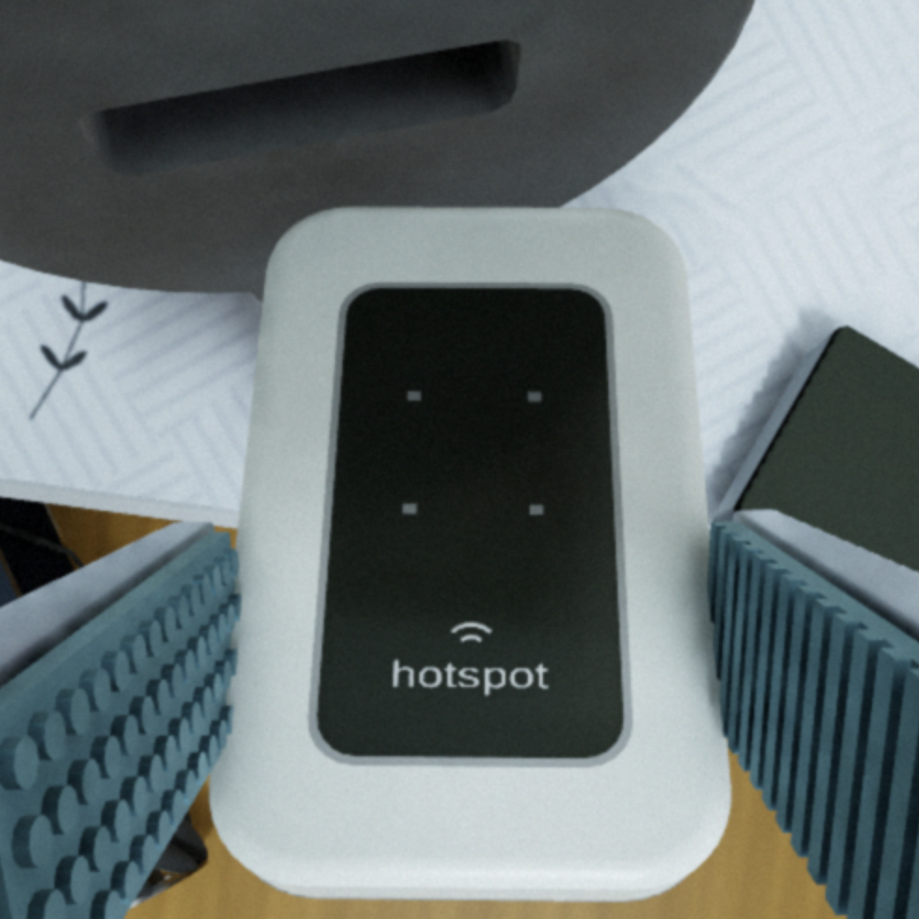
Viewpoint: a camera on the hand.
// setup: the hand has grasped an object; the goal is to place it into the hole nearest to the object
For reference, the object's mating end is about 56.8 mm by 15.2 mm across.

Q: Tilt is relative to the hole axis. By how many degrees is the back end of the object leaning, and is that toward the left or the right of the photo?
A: 10.5°, toward the left.
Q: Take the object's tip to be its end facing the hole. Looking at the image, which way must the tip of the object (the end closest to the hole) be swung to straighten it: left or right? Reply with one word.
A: left
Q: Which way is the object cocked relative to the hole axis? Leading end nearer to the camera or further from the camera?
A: Further
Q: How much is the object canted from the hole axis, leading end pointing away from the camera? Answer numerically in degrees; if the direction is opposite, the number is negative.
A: 22.7
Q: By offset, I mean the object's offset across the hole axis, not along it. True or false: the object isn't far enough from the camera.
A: False
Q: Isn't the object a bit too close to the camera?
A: No
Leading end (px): [477, 238]
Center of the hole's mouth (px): [306, 111]
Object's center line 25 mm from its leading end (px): [475, 382]
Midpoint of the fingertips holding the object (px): [475, 614]
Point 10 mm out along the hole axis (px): [321, 185]
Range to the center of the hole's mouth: 15.0 cm
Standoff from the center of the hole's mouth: 17.0 mm
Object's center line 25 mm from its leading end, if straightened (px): [510, 410]
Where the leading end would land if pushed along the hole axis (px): [454, 120]
